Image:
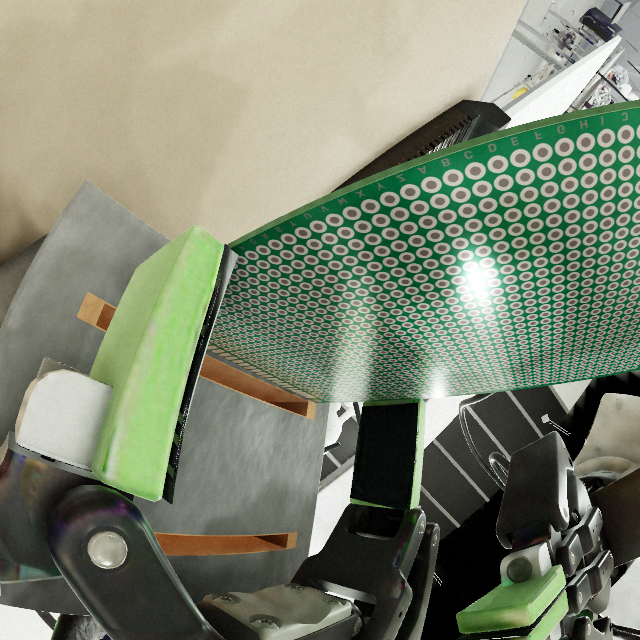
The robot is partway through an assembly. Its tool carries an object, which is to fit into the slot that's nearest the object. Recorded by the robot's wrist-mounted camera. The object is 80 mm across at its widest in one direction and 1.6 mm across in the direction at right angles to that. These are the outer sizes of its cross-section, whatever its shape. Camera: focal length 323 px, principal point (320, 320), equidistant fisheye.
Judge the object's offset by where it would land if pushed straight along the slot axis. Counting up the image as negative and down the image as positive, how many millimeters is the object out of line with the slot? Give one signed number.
-2.9 mm
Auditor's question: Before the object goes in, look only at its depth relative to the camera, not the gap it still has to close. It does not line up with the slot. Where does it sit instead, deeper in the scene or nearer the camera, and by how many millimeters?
Deeper in the scene, 5.9 mm
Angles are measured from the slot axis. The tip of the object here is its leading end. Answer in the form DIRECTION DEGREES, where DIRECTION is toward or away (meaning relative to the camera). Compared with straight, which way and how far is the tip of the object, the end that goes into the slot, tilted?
away 2
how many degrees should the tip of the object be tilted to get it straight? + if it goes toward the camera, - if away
+2°
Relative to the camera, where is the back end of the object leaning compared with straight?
Toward the camera
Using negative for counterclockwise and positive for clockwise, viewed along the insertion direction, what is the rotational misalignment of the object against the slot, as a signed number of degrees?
+2°
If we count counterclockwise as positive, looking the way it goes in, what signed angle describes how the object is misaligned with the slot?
-2°
